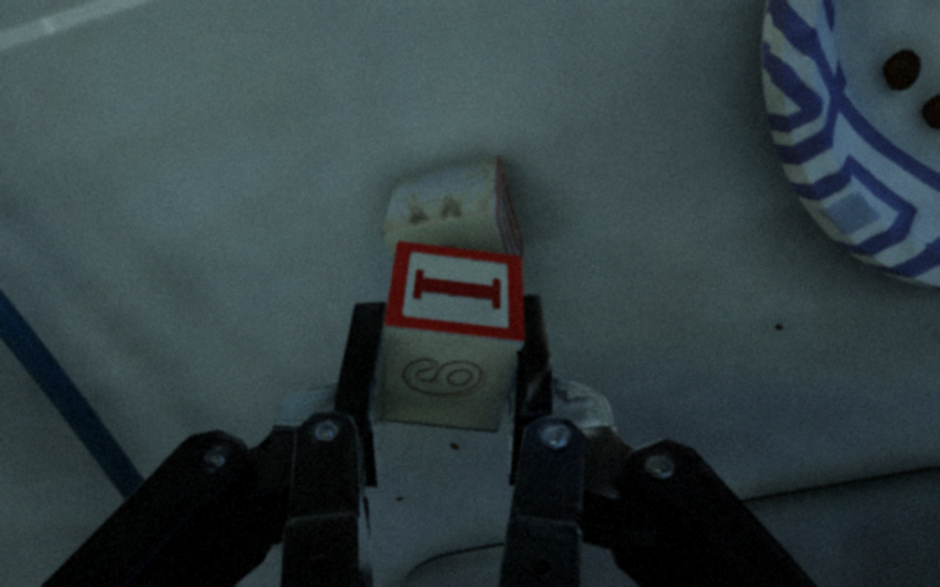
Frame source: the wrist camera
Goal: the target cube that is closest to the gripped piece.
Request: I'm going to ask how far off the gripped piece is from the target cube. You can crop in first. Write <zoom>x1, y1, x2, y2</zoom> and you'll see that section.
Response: <zoom>310, 130, 630, 450</zoom>
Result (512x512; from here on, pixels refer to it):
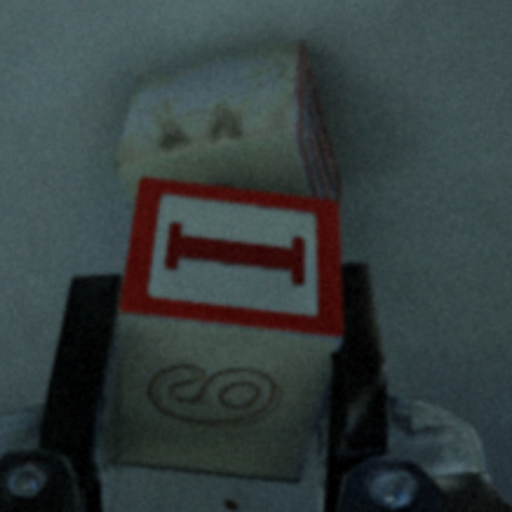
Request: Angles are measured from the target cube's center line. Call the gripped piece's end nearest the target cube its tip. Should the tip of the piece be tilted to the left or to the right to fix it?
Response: The tip should be tilted to the right.
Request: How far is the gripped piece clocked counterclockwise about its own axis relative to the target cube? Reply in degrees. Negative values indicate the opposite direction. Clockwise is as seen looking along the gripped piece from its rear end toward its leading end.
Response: -25
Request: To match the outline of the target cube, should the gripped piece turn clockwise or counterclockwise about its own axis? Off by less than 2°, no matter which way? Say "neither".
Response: Counterclockwise
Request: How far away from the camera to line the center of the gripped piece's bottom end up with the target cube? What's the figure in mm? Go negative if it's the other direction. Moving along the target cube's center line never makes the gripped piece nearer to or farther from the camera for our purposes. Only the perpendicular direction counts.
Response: 0.0
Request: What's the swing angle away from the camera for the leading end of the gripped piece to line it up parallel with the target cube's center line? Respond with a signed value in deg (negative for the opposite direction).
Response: 5
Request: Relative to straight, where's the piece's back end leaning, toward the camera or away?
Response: It's leaning away from the camera.
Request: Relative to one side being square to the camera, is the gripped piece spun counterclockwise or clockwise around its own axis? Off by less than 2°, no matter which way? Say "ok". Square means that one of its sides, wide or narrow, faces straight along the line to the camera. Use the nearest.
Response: Clockwise
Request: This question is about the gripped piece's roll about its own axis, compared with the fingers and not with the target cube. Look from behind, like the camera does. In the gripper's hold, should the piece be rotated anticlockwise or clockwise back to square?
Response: It should be rotated anticlockwise by 9 degrees.
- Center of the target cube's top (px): (230,226)
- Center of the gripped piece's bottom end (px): (224,265)
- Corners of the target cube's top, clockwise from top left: (111,164), (298,125), (343,284), (169,316)
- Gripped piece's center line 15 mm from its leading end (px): (221,332)
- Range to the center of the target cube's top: 21.0 cm
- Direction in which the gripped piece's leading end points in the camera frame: [0.01, -0.65, 0.76]
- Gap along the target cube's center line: 11.0 mm
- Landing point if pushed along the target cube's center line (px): (230,226)
